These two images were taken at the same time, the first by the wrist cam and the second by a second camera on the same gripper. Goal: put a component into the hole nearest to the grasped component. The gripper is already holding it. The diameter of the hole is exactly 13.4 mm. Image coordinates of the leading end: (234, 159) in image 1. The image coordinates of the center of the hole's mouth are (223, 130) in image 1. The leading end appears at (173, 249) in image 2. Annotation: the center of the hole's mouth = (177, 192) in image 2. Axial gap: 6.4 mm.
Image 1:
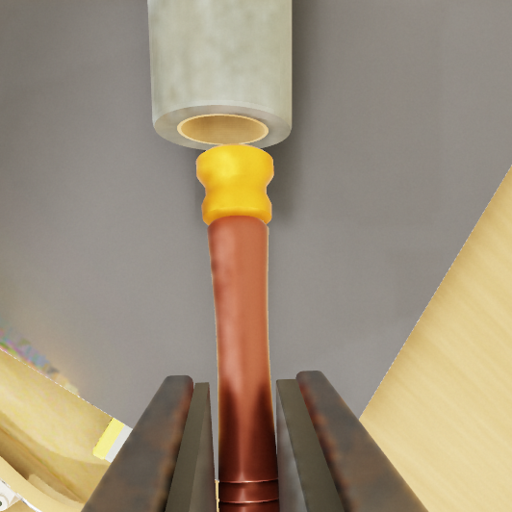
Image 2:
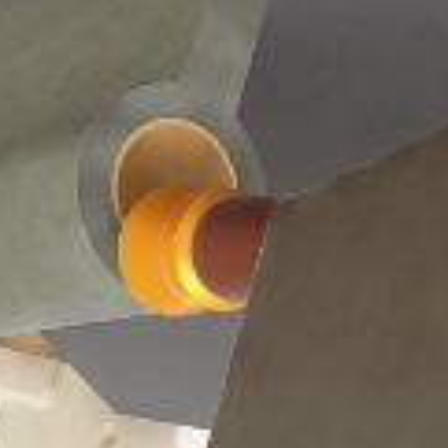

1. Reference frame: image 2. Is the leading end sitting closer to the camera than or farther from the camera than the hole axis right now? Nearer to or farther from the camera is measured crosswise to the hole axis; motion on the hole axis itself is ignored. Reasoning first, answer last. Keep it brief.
Image 2: leading end at (173, 249), hole at (177, 192)
Image 1: leading end at (234, 159), hole at (223, 130)
Let g be the gap along the axis, d the offset away from image 2's camera, and s the offset downward in image 2
s ≈ 5.2 mm
In image 2 it looks -1.5 mm out along the axis: 0.6 g + 0.8 d - 0.03 s = -1.5
In image 1 it looks 3.7 mm out along the axis: 0.95 g + 0.19 d - 0.23 s = 3.7
Solving: g = 6.5 mm, d = -6.5 mm
=> closer

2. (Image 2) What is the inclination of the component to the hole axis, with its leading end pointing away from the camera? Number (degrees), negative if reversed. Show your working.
If it were straight, the component would be seen about 36° from end-on
It's seen about 31° from end-on
Its rear end leans 36 - 31 = 5° closer to the camera, so its leading end points farther from the camera
=> 5
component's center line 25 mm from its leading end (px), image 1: (241, 326)
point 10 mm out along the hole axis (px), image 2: (242, 176)
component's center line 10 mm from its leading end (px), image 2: (235, 248)
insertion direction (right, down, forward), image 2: [-0.76, 0.20, 0.62]
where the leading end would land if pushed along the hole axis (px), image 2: (132, 258)
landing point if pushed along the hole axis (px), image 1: (233, 112)
